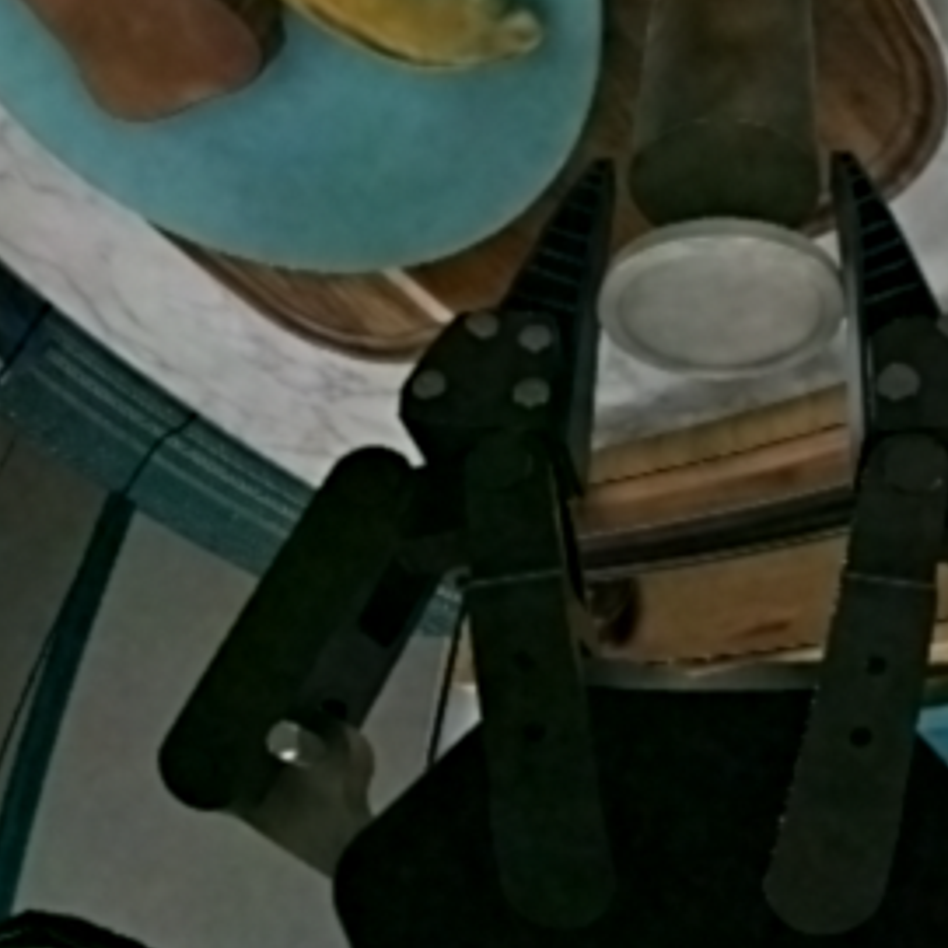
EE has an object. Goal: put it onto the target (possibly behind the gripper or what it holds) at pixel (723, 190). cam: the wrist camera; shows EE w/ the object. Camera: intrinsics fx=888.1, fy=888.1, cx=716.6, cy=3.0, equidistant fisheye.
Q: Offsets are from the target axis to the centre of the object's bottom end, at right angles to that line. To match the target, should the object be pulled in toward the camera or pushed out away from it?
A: Pushed out

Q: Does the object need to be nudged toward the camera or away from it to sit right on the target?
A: Away from it

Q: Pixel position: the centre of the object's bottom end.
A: [722, 294]

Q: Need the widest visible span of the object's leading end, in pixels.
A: 243

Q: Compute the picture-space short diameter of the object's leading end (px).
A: 142

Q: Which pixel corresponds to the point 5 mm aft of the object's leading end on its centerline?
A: [721, 318]

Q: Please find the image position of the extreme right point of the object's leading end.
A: [844, 295]

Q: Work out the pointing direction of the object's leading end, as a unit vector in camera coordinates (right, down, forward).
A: [0.01, -0.58, 0.82]

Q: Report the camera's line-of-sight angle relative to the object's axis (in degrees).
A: 54

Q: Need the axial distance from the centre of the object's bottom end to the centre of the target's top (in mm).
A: 29.2

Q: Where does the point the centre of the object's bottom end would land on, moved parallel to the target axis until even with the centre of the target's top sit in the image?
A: [726, 175]

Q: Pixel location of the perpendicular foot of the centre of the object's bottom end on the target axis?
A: [719, 309]

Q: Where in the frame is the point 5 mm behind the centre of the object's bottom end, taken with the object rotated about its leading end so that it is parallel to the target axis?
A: [721, 318]
